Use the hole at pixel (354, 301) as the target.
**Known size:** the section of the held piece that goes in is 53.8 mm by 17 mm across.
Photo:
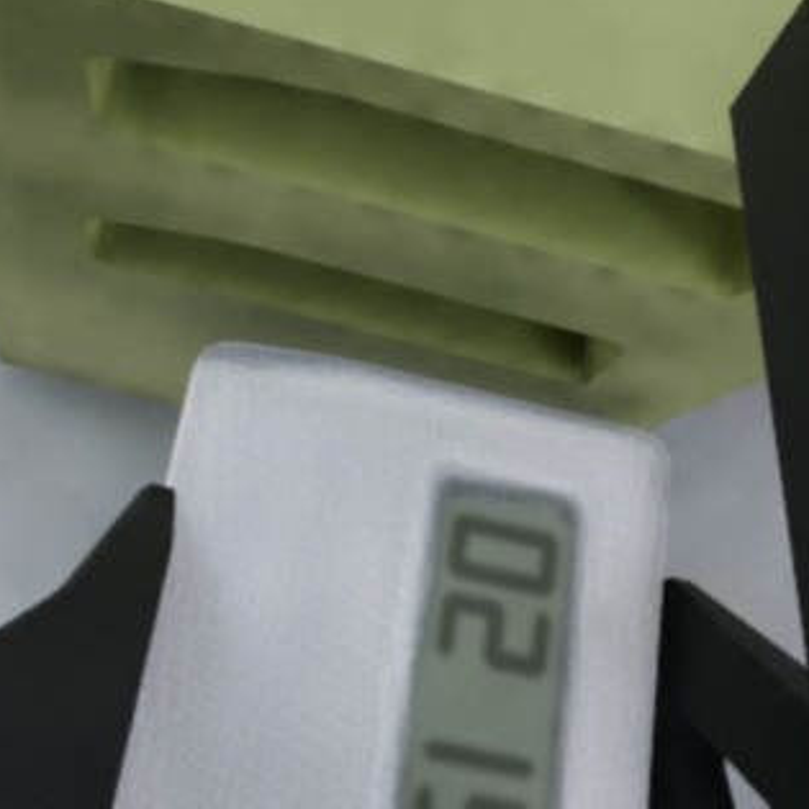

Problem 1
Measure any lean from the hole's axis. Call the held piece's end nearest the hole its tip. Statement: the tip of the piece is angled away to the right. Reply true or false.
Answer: false
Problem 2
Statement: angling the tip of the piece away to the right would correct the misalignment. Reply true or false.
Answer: true
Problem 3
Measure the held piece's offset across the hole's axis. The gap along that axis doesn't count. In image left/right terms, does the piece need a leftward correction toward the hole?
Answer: Yes
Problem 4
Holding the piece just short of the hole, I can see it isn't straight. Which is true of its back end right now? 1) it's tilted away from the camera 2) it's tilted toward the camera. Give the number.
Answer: 2
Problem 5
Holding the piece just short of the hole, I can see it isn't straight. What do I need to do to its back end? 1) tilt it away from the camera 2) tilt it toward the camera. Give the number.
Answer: 1
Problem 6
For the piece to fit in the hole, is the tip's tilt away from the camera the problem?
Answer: Yes
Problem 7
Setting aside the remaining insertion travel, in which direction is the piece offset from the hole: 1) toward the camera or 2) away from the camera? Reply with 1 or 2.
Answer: 2
